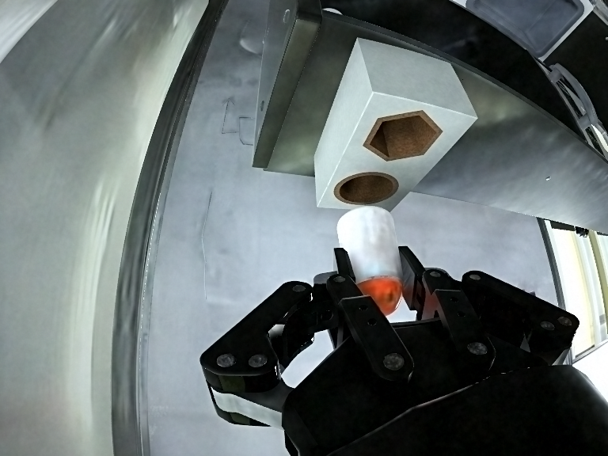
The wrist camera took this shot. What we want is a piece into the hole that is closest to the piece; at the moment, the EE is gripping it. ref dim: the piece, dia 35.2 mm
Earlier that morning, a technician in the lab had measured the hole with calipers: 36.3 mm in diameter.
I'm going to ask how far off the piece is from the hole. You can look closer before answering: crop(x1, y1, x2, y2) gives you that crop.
crop(220, 120, 450, 350)
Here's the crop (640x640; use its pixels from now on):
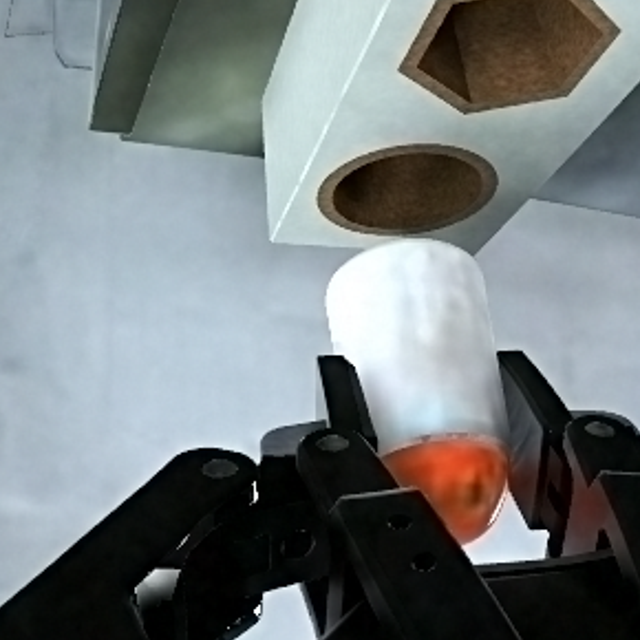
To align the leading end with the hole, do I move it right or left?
Right
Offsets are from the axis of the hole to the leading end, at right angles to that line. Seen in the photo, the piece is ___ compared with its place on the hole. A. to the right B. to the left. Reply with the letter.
B
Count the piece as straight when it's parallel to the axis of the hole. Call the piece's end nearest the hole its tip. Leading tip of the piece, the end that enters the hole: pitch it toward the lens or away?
Toward the lens
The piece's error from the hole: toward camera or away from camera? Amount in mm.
Toward camera, 4 mm.
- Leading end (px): (403, 286)
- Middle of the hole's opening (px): (407, 194)
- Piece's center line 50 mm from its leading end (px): (436, 493)
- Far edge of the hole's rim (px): (411, 227)
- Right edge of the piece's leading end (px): (480, 273)
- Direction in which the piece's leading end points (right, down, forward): [-0.01, -0.79, 0.61]
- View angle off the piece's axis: 53°
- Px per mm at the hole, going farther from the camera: 2.0
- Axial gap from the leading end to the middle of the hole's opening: 25 mm
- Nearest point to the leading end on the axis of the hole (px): (420, 290)
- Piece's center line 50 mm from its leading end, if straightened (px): (425, 512)
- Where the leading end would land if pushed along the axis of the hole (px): (391, 187)
